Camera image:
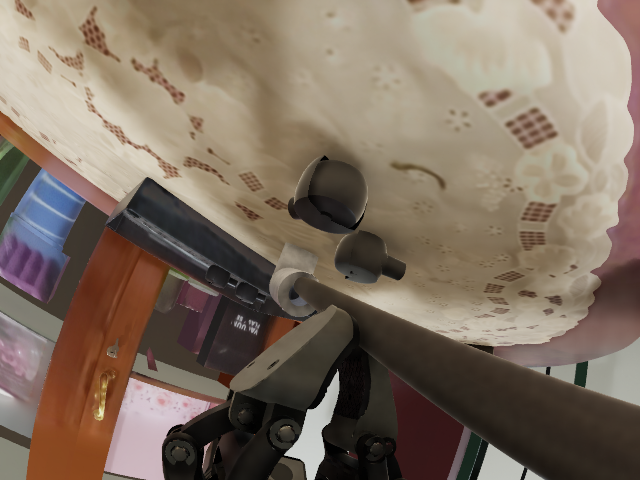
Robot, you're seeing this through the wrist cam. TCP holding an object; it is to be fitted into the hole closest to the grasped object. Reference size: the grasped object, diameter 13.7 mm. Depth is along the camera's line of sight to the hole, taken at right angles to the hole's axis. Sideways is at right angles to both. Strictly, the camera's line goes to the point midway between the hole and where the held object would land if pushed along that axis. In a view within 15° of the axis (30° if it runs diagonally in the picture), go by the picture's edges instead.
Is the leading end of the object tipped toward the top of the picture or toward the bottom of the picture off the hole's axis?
up

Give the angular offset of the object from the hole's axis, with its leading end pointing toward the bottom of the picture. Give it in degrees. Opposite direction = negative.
-2

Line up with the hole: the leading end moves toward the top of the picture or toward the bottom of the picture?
down

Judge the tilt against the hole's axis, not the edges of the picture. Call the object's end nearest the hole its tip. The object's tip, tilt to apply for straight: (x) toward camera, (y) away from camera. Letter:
x

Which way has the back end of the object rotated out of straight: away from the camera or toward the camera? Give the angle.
Toward the camera, 3°

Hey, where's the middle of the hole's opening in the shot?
[300, 294]

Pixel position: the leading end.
[302, 285]

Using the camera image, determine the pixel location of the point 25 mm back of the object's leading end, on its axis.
[310, 290]

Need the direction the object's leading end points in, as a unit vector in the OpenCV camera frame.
[-0.24, 0.03, 0.97]

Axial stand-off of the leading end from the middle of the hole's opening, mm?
Unclear at this size: about 0 to 10 mm. A closer look would settle it.

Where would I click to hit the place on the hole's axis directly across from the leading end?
[301, 294]

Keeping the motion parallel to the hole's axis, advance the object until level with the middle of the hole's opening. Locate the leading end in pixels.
[301, 285]

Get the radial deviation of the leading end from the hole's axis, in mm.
6.3 mm
